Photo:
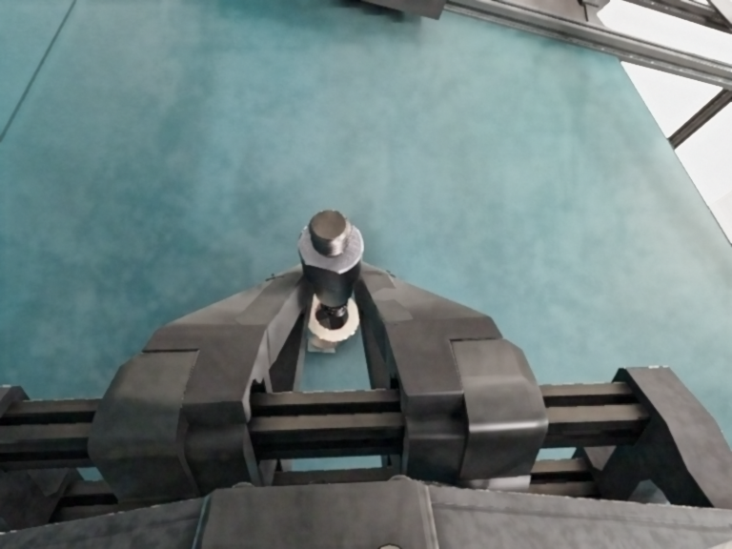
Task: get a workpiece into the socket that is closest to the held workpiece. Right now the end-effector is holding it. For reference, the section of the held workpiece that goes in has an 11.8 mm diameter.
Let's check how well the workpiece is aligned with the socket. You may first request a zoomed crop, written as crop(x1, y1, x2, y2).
crop(290, 240, 410, 360)
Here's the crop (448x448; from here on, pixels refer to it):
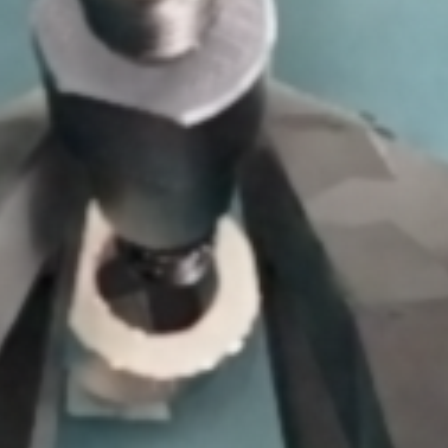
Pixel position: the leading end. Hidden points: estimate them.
(168, 243)
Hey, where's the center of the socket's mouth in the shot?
(157, 276)
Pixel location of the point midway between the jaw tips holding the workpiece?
(162, 116)
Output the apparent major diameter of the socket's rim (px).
129 px
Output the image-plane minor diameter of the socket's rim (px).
114 px
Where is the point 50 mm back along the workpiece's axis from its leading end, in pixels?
(155, 45)
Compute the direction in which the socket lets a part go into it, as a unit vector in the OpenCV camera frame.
[-0.26, 0.50, 0.83]
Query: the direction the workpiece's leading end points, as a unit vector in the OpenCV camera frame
[-0.05, 0.41, 0.91]
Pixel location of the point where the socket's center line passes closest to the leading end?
(171, 245)
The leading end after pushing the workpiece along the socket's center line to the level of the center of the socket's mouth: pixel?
(154, 274)
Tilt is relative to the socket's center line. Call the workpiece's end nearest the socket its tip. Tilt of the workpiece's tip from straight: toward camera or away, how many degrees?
Away, 11°
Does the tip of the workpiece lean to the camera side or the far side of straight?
It leans to the far side, by 11°.
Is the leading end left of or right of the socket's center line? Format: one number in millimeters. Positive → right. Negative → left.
0
